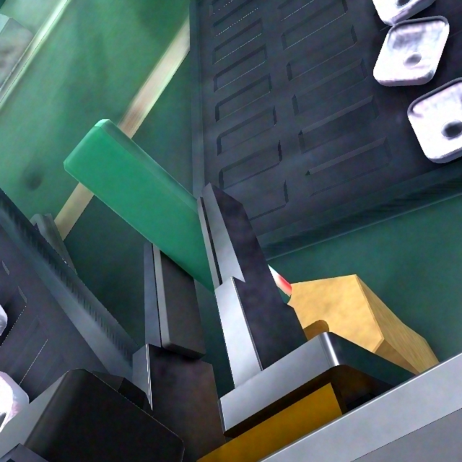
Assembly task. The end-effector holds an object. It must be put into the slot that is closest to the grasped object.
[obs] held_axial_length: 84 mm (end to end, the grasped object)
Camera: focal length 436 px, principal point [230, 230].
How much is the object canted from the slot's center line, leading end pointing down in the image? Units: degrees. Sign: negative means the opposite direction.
1
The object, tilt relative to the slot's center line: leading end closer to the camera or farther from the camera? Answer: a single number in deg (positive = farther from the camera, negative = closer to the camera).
-11
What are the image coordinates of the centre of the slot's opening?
[304, 340]
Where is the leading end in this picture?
[272, 307]
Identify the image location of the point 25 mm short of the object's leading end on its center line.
[222, 263]
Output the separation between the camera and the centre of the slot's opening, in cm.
17.2 cm
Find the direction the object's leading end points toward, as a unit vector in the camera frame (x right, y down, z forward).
[0.71, 0.65, 0.29]
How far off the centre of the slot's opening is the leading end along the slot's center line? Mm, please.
21.7 mm
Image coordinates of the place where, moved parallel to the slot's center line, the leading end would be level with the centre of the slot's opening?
[307, 336]
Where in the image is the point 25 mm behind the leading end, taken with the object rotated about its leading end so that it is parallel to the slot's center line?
[225, 268]
